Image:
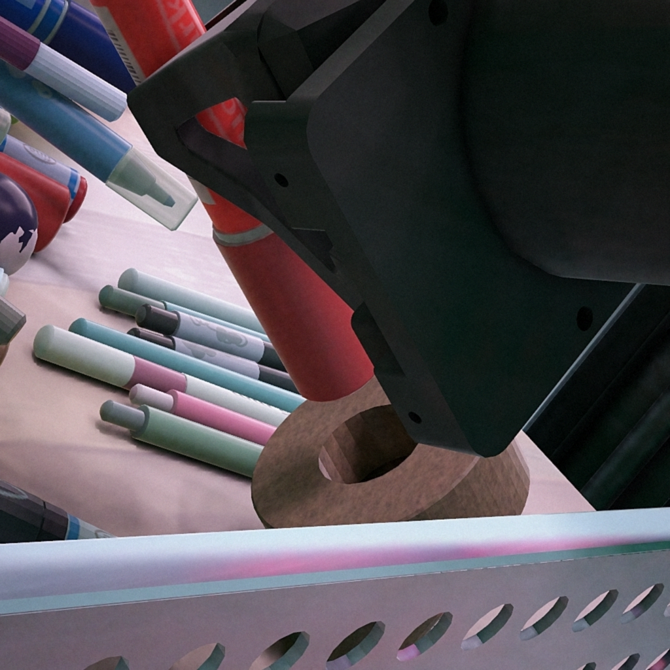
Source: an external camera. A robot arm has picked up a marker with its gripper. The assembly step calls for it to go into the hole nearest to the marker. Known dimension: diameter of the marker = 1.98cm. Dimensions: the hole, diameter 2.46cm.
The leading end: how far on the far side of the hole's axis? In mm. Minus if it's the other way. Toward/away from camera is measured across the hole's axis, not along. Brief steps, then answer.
Leading end at (341, 373), hole at (370, 443)
Gap along the axis ≈ 17.3 mm
Pushed straight in, it lands at (372, 431)
Its miss has a component of 9.6 px to the far side
Scale that way ≈ 2.65 px/mm
Offset = 9.6 / 2.65 = 3.6 mm
Final answer: 3.6

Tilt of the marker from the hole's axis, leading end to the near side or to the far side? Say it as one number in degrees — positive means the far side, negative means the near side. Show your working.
If it were straight, the marker would be seen about 57° from end-on
It's seen about 56° from end-on
Its back end leans 57 - 56 = 1° to the near side, so its leading end points to the far side
Final answer: 1

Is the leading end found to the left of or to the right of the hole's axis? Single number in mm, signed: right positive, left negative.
1.7

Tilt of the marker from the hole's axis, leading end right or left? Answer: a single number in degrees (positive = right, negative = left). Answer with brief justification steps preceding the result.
Leading end at (341, 373)
50 mm back along its center line: (242, 190)
If it were straight, that would be at (241, 189)
The difference has a component of 0.9 px right
At about 5.0 px/mm, that's 0.9 / 5.0 = 0.2 mm
Its back end leans asin(0.2 / 50) = 0° that way
Final answer: 0
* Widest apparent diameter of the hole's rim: 113 px
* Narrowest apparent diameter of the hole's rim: 66 px
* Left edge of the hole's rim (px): (320, 470)
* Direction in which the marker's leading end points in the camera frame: [0.40, 0.74, 0.54]
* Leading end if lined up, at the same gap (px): (338, 385)
